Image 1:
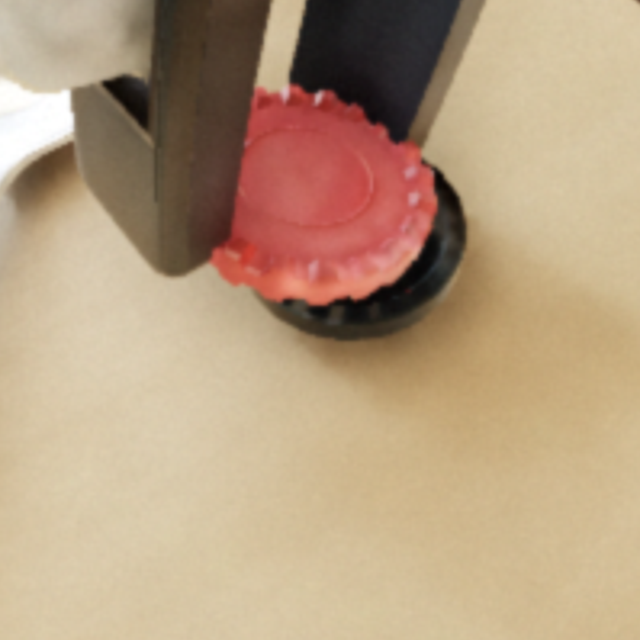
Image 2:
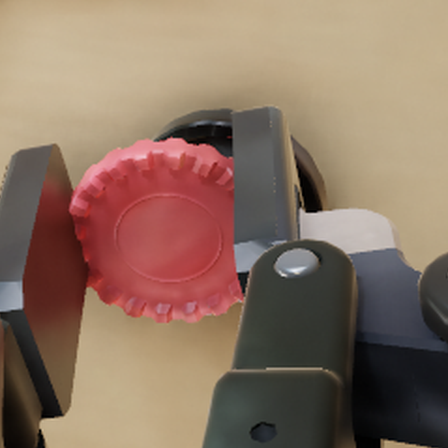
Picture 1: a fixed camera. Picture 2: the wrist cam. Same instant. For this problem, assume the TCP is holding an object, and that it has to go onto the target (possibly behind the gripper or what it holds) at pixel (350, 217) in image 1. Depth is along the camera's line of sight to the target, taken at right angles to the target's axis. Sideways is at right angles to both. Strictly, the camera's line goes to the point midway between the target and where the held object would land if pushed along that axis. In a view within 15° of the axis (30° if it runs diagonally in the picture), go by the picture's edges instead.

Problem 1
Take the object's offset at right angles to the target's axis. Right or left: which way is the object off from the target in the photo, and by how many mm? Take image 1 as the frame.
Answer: Left, 6 mm
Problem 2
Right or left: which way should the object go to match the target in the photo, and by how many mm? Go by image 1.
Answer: Right, 6 mm
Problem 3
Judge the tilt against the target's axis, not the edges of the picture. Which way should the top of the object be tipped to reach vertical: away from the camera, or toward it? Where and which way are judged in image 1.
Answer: toward
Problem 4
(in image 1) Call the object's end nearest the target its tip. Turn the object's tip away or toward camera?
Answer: away
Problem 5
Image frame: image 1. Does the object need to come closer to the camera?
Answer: No.
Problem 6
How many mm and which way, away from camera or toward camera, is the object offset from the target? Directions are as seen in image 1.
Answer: 2 mm toward the camera.
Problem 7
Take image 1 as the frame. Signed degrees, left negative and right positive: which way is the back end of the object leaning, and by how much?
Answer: +13°
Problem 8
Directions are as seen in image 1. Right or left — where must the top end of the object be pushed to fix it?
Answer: It must be pushed to the left.
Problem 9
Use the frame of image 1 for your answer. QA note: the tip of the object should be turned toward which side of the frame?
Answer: Right
